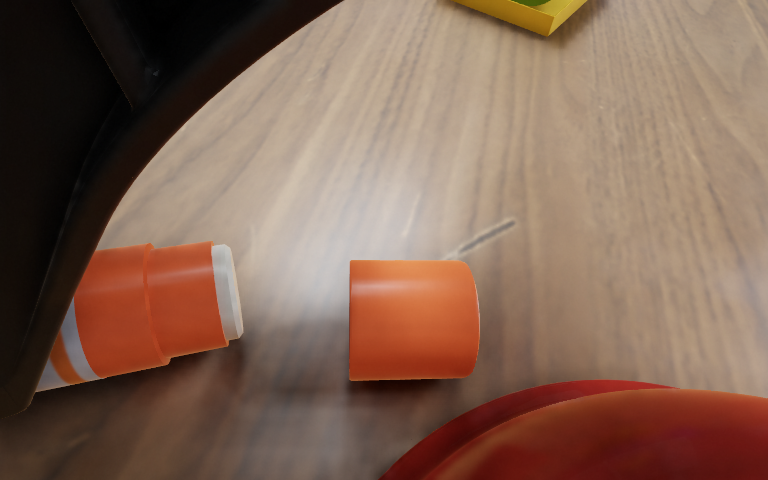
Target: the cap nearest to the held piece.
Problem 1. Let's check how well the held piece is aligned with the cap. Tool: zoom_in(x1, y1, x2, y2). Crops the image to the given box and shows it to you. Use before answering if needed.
zoom_in(40, 60, 460, 480)
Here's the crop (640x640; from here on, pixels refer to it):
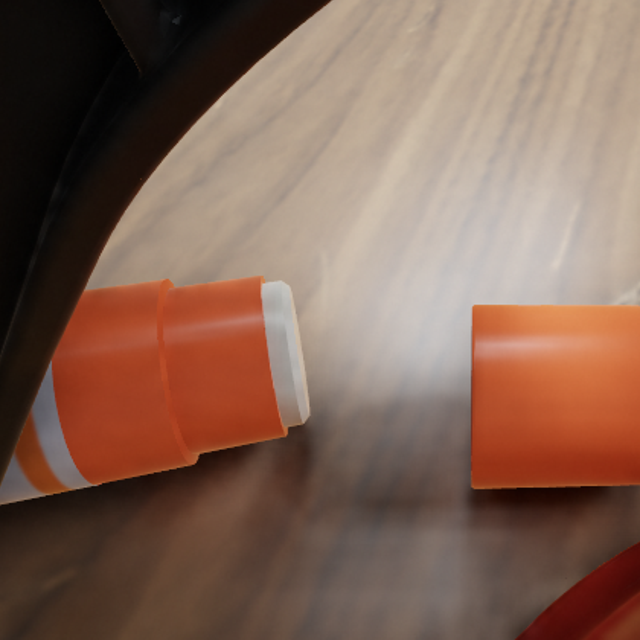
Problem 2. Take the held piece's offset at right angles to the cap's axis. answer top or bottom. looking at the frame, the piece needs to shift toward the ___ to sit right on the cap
bottom
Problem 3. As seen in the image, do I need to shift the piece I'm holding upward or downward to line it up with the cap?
downward
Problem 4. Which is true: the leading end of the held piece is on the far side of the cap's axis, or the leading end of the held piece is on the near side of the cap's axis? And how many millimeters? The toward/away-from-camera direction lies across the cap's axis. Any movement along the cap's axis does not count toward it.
Hard to tell from this view: somewhere between 12.0 mm to the near side and 18.0 mm to the far side. I'd look again from closer, or from another side.
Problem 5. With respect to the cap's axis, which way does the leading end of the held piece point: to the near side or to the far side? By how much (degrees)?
10 deg to the far side
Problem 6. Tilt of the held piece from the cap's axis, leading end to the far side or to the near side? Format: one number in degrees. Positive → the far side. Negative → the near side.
10
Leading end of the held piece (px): [299, 350]
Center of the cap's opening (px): [471, 395]
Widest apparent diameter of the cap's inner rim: 167 px
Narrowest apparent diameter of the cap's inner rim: 1 px
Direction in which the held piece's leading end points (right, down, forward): [0.95, -0.15, 0.27]
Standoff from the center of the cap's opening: 24.8 mm
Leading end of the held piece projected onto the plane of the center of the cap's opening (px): [471, 349]
